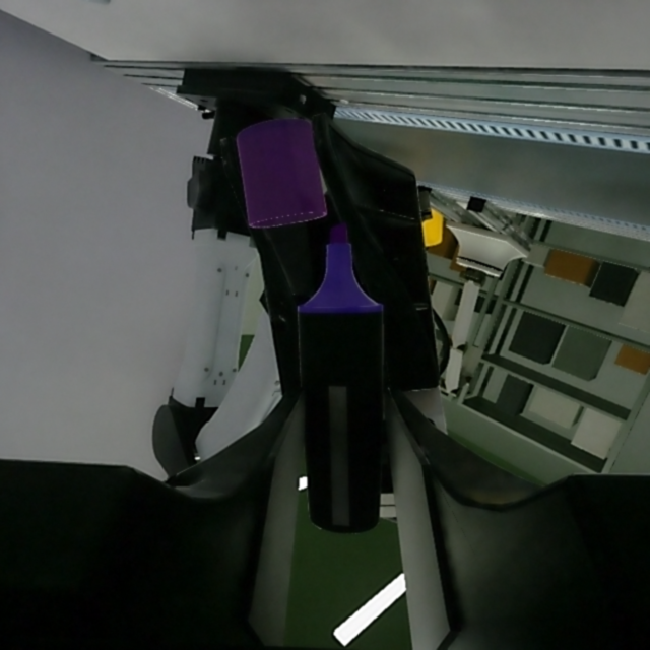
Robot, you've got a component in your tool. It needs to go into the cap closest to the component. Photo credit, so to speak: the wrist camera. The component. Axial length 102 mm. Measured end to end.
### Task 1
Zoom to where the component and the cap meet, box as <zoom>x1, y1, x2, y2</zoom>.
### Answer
<zoom>210, 70, 510, 370</zoom>
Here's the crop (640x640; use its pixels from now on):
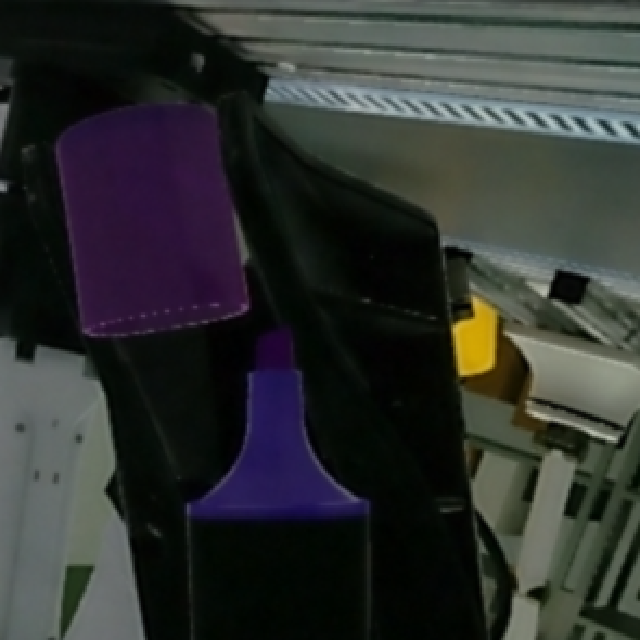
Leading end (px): (274, 326)
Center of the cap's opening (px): (166, 320)
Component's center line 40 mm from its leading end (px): (279, 593)
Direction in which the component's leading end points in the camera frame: [-0.02, -0.99, -0.12]
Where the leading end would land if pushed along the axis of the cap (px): (269, 291)
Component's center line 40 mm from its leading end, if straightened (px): (313, 592)
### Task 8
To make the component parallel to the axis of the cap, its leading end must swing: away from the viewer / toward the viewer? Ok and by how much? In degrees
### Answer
Away, 3.0°
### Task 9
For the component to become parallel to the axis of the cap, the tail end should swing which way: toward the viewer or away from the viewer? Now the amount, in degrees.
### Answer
Toward, 3.0°
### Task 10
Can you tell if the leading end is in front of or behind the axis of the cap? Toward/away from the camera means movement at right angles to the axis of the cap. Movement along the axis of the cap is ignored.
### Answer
In front
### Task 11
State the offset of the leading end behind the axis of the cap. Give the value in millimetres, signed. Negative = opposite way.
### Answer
-11.8
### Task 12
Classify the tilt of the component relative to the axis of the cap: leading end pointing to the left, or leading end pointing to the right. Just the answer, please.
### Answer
Right
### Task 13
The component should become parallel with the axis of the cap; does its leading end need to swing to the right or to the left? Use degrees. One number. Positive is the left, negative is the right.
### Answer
7.1
